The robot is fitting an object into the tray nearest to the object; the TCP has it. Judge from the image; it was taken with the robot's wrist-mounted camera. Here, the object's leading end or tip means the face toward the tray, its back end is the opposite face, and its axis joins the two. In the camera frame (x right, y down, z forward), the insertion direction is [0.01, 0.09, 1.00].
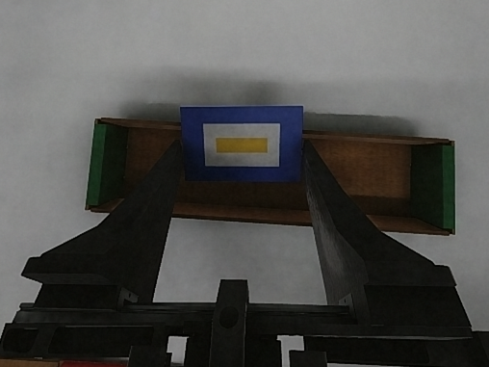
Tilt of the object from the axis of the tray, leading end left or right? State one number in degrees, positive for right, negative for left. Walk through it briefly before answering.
Leading end at [241, 143]
10 mm back along its center line: [241, 149]
If it were straight, that would be at [241, 143]
The difference has a component of 0.6 px left
At about 1.79 px/mm, that's 0.6 / 1.79 = 0.3 mm
Its back end leans asin(0.3 / 10) = 2° that way, so its leading end points right
=> 2

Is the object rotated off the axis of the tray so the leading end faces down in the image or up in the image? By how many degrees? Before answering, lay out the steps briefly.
Leading end at [241, 143]
10 mm back along its center line: [241, 149]
If it were straight, that would be at [241, 143]
The difference has a component of 5.8 px down in the image
At about 1.8 px/mm, that's 5.8 / 1.8 = 3.2 mm
Its back end leans asin(3.2 / 10) = 19° that way, so its leading end points up in the image
=> 19° up

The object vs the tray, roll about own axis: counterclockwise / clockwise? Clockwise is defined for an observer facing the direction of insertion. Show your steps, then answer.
Across its leading end, its midline runs from [183, 143] to [301, 143]
Matched to the tray, that would run from [183, 140] to [300, 147]
So it's rolled about 4° counterclockwise
=> Counterclockwise

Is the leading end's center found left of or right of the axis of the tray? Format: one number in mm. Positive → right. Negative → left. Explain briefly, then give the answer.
Leading end at [241, 143], tray at [271, 175]
Gap along the axis ≈ 11.2 mm
Pushed straight in, it lands at [242, 144]
Its miss has a component of 28.9 px left
Scale that way ≈ 1.58 px/mm
Offset = 28.9 / 1.58 = 18.3 mm
=> -18.3

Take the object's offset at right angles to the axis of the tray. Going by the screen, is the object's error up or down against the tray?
The error is up on the screen.

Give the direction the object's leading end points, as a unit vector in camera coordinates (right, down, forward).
[0.04, -0.24, 0.97]

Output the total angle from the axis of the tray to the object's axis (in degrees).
19
